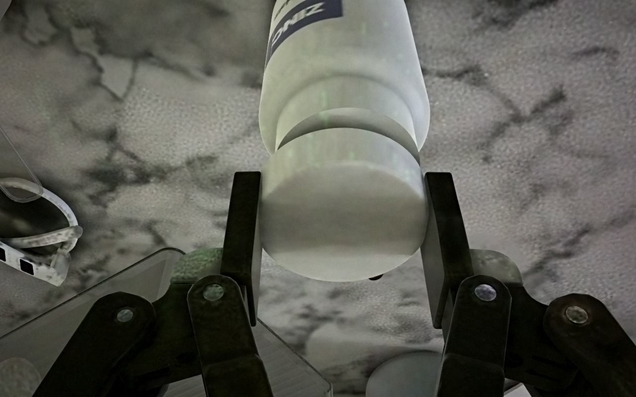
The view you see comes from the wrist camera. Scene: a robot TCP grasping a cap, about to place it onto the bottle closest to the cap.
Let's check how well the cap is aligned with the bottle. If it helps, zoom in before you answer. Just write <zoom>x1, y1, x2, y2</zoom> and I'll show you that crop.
<zoom>210, 0, 540, 330</zoom>
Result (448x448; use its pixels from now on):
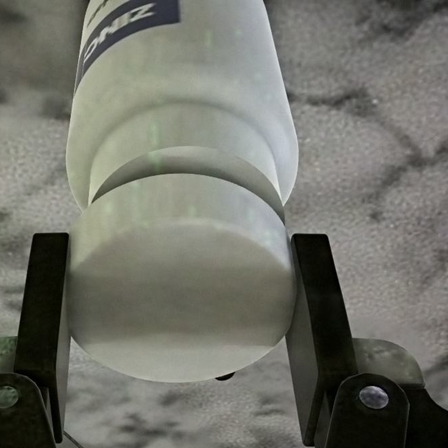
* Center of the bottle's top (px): [185, 230]
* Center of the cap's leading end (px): [177, 262]
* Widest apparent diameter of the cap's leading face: 228 px
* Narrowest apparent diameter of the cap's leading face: 165 px
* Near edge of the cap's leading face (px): [172, 172]
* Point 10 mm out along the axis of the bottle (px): [187, 261]
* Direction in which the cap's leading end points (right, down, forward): [-0.01, -0.69, 0.72]
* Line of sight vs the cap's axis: 43 degrees
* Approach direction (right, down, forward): [0.00, -0.63, 0.77]
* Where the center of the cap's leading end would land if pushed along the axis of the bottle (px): [176, 253]
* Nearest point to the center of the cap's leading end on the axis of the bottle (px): [186, 239]
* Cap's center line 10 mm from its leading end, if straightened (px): [178, 294]
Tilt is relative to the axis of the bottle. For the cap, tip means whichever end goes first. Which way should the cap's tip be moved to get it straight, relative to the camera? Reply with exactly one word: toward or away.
away
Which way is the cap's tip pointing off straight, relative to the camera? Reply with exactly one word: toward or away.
toward
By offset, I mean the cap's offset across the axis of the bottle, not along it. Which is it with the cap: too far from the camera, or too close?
Too far from the camera, 6 mm.
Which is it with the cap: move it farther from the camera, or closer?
Move it closer to the camera, 6 mm.
